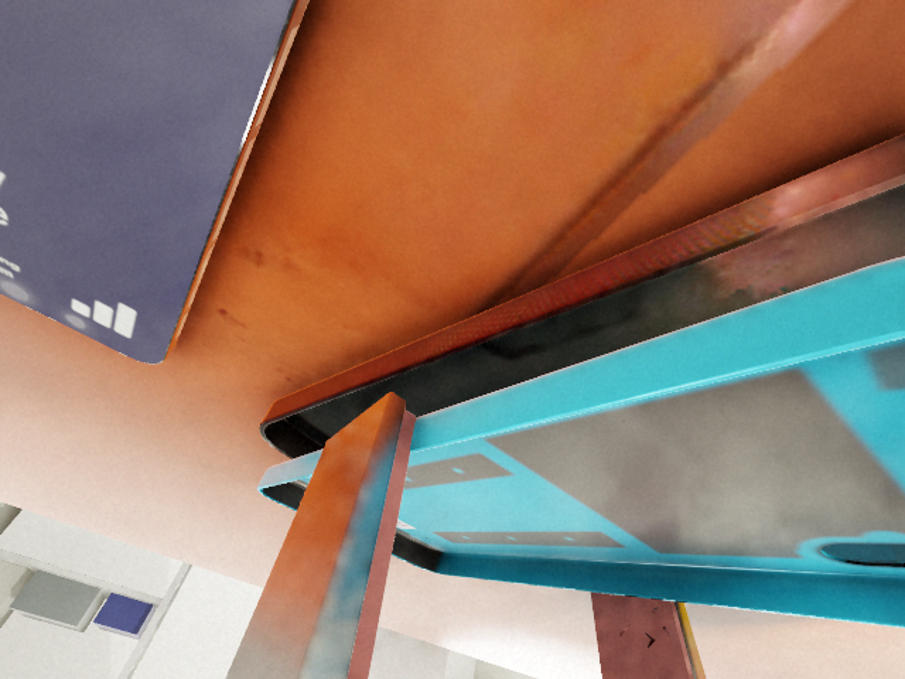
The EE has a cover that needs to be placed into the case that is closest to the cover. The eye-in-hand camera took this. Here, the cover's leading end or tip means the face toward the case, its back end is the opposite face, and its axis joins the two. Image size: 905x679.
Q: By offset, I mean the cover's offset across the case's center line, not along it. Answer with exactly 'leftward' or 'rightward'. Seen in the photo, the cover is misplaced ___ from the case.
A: leftward
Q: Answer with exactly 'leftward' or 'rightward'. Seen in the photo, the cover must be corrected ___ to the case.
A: rightward
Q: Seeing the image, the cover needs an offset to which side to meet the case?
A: The right
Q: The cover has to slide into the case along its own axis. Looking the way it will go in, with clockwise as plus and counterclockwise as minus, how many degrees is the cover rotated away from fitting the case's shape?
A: -11°
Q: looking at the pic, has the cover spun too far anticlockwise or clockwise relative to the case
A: anticlockwise
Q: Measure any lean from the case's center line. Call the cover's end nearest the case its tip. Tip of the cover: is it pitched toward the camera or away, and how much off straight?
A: Toward, 6°
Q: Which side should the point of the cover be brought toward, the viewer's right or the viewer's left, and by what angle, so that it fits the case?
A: The viewer's left, 6°
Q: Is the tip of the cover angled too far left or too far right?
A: Too far right
